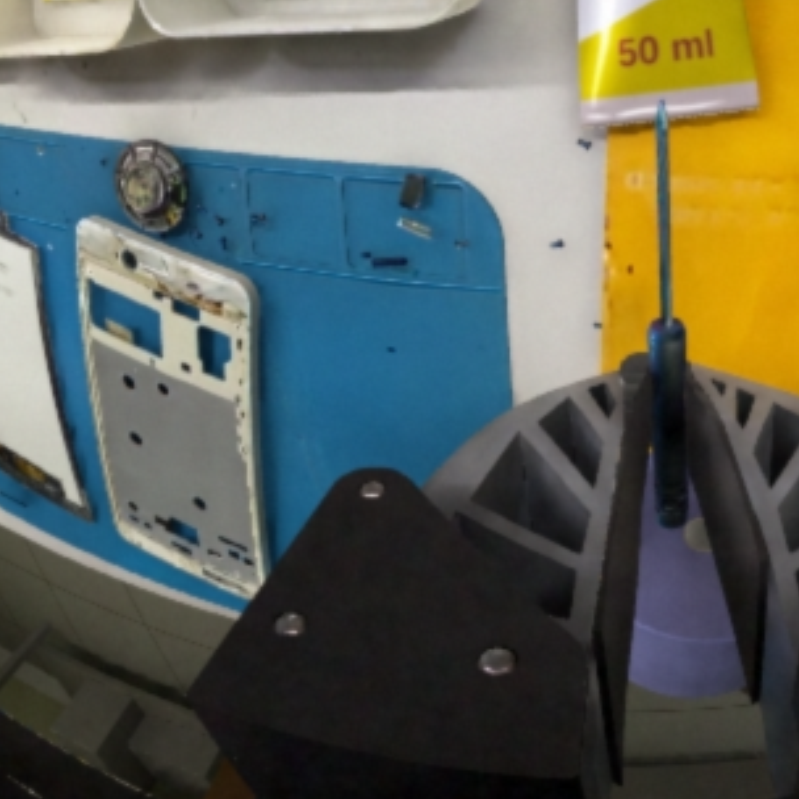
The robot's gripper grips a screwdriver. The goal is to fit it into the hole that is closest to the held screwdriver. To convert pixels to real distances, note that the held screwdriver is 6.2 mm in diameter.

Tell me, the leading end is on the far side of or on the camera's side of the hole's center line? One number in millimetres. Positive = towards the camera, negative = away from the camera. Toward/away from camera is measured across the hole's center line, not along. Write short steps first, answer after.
Leading end at (672, 519), hole at (704, 534)
Gap along the axis ≈ 8.5 mm
Pushed straight in, it lands at (669, 540)
Its miss has a component of 10.4 px towards the camera
Scale that way ≈ 4.05 px/mm
Offset = 10.4 / 4.05 = 2.6 mm
Answer: 2.6

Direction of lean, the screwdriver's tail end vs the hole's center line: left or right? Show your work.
Leading end at (672, 519)
50 mm back along its center line: (665, 296)
If it were straight, that would be at (690, 331)
The difference has a component of 30.8 px left
At about 6.8 px/mm, that's 30.8 / 6.8 = 4.5 mm
Its tail end leans asin(4.5 / 50) = 5° that way, so its leading end points right
Answer: Left

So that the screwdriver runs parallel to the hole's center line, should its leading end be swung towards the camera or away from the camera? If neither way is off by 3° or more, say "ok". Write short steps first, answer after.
Leading end at (672, 519)
50 mm back along its center line: (665, 296)
If it were straight, that would be at (690, 331)
The difference has a component of 36.4 px away from the camera
At about 4.34 px/mm, that's 36.4 / 4.34 = 8.4 mm
Its tail end leans asin(8.4 / 50) = 10° that way, so its leading end points towards the camera
Answer: Away
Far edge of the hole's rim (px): (706, 519)
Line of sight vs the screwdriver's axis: 43°
